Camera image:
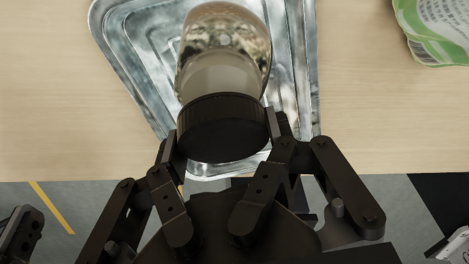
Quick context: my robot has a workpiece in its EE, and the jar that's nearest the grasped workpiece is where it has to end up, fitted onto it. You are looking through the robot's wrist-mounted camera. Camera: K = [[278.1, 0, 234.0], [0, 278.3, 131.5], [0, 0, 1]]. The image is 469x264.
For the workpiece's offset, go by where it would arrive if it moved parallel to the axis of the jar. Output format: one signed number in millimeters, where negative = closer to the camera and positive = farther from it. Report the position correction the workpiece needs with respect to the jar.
-12
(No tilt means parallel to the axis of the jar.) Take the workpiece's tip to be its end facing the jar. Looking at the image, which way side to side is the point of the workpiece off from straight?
Left
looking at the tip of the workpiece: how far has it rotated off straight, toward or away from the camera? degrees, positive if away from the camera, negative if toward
-14°
